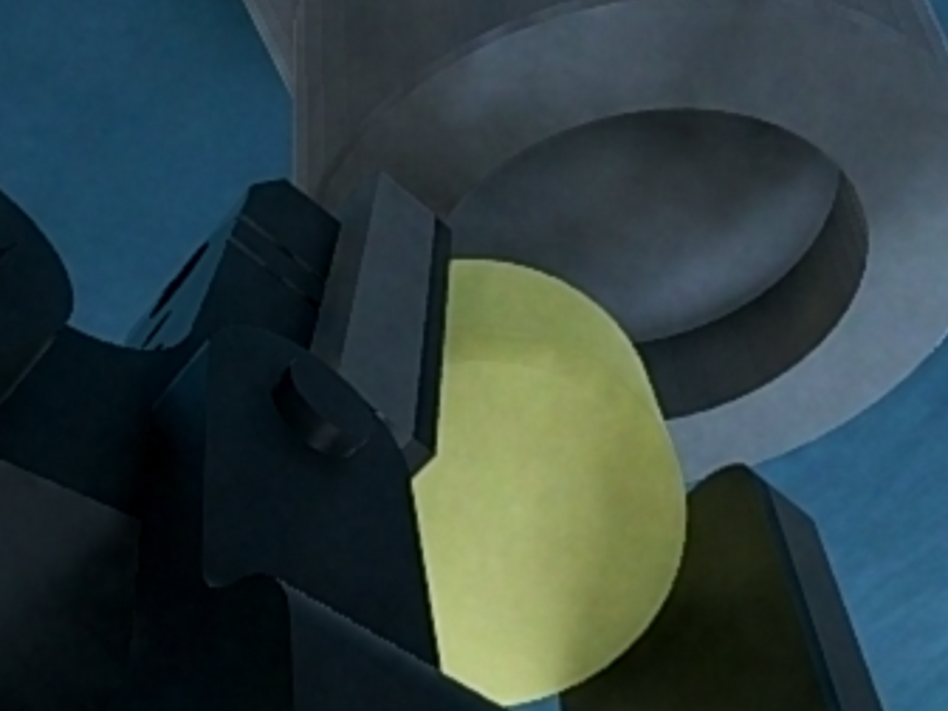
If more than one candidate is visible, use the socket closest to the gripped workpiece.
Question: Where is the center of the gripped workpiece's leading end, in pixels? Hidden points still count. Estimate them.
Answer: (467, 439)
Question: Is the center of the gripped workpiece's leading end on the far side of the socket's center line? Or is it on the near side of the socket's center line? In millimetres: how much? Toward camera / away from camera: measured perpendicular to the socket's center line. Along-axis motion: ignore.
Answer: 4.8 mm to the far side
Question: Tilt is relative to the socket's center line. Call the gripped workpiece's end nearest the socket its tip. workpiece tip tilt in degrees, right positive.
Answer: -2
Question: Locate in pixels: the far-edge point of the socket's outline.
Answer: (655, 422)
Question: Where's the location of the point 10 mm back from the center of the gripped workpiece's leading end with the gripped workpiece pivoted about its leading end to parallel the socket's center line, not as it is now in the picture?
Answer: (476, 539)
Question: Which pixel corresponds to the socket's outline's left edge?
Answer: (424, 318)
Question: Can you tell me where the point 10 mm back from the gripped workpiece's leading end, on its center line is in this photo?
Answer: (472, 491)
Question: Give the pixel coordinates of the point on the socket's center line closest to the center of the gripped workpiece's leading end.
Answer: (661, 371)
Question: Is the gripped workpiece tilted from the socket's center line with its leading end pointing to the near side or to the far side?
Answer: Far side
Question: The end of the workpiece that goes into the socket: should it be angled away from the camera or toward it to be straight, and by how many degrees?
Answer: Toward the camera, 27°
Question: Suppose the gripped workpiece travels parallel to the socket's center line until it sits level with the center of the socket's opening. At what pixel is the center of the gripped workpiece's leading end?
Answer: (458, 352)
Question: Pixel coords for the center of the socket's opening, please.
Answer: (643, 283)
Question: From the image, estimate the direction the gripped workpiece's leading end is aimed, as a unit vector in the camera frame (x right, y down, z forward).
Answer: [0.00, -0.37, 0.93]
